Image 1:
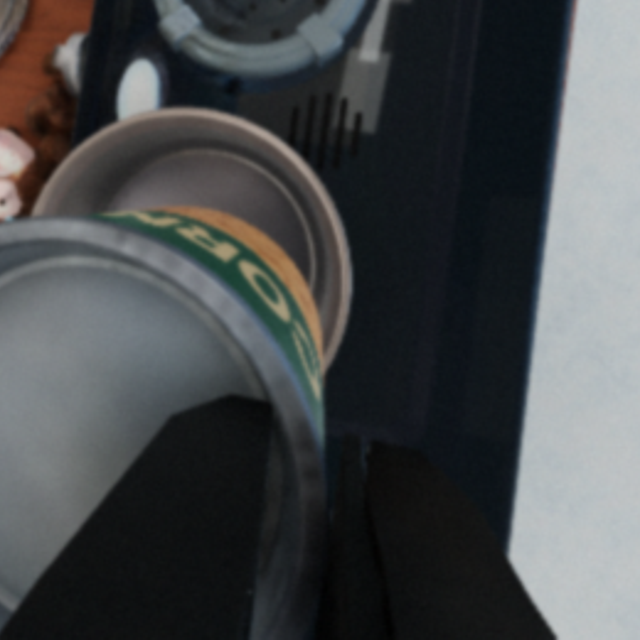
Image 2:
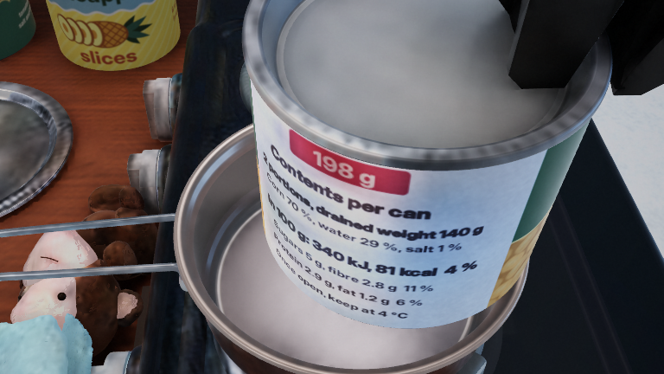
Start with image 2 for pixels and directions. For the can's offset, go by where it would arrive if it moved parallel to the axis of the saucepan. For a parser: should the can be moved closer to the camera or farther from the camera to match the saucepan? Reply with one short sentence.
It should be moved farther from the camera.

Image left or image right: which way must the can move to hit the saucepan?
Image left

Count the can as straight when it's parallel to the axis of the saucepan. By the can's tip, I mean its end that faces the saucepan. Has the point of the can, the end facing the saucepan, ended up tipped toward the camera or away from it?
Away from it

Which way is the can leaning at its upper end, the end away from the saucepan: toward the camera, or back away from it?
Toward the camera
